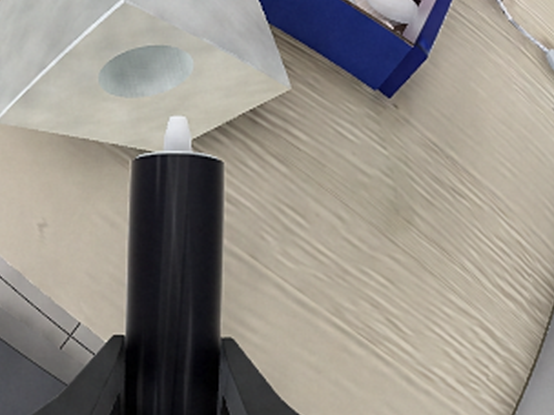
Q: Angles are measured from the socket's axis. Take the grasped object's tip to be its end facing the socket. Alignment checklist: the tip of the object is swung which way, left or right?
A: right
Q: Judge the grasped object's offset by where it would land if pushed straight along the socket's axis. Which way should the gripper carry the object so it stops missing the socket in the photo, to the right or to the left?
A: It should carry it to the left.
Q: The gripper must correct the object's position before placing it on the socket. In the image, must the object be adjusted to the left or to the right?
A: To the left
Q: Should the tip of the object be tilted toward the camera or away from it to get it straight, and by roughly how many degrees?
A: Away from the camera, 7.6°
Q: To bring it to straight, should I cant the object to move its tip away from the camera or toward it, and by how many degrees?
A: Tip away from the camera, 7.6°
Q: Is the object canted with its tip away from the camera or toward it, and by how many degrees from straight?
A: Tip toward the camera, 7.6°
